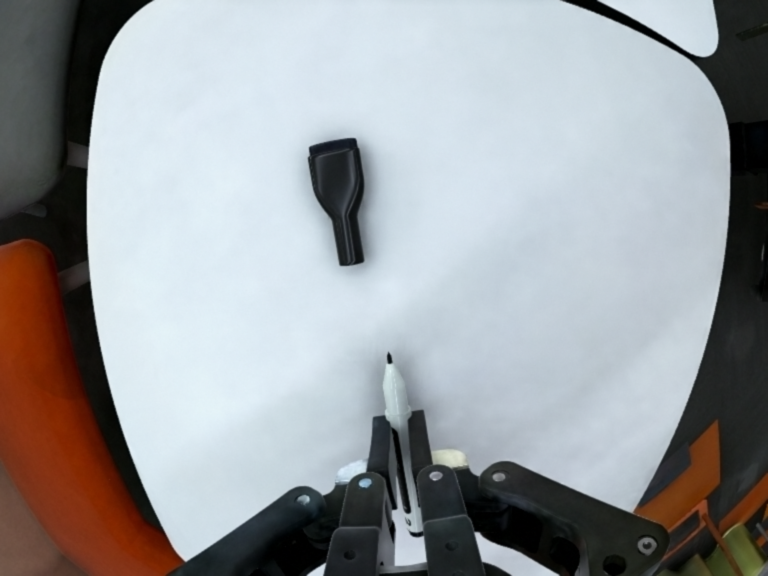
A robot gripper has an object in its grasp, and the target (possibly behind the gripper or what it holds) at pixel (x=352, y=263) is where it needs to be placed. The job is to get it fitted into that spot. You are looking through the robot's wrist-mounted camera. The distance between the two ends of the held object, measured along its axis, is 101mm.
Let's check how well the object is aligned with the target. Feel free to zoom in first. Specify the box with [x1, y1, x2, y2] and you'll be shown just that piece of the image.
[290, 200, 480, 390]
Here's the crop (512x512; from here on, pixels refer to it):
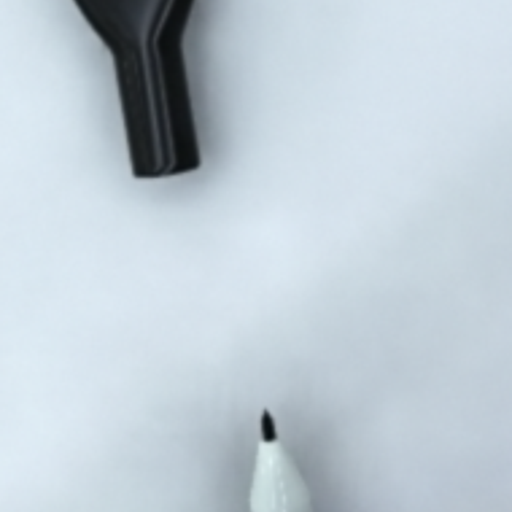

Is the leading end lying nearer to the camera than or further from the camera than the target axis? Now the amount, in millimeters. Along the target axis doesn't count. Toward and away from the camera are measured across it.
Hard to tell from this view: probably between 15.0 mm nearer and 3.0 mm nearer. I'd look again from closer, or from another side.
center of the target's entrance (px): x=167, y=171
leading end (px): x=264, y=407
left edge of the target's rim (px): x=137, y=176
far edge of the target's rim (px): x=167, y=167
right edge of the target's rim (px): x=197, y=166
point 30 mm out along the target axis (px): x=202, y=366
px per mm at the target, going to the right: 7.0
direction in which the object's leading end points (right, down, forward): [-0.16, -0.98, -0.14]

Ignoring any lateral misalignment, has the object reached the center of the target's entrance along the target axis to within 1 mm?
no
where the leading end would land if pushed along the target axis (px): x=226, y=172
